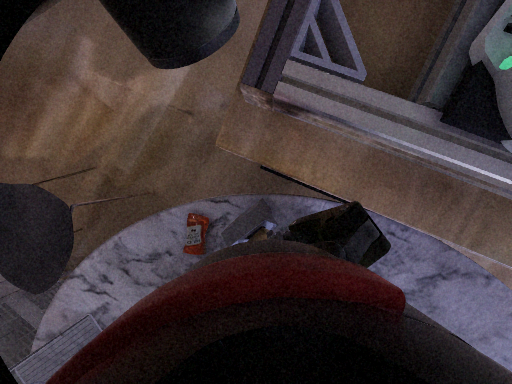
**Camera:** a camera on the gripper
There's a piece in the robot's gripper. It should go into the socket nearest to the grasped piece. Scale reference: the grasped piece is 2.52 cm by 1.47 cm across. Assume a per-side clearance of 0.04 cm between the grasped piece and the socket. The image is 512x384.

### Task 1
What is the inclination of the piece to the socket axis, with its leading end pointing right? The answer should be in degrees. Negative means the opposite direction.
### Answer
1
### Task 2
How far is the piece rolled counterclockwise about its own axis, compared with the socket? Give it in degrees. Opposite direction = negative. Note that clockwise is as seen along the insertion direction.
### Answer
5
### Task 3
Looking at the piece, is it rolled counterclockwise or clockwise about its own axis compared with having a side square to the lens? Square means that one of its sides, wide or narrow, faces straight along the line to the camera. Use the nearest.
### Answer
counterclockwise
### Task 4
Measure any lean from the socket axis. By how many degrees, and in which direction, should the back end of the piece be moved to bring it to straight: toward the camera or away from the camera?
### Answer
17°, away from the camera
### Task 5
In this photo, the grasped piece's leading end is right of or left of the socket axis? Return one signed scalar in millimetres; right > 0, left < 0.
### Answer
1.6
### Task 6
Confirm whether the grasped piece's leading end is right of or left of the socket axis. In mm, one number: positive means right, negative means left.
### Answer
1.6
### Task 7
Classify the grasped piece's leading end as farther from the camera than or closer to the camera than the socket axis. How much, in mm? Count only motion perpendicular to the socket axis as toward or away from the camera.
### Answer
Can't tell exactly from this view: somewhere between 7.0 mm closer and 12.0 mm farther. I'd look again from closer, or from another side.
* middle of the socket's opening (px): [254, 233]
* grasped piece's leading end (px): [258, 235]
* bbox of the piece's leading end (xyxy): [246, 226, 269, 244]
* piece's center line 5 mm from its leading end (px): [260, 239]
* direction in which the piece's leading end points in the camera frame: [-0.43, -0.59, 0.68]
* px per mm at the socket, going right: 0.9
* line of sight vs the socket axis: 76 deg
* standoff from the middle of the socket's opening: 4.7 mm
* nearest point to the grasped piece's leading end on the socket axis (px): [257, 236]
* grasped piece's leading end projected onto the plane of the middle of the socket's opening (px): [256, 232]
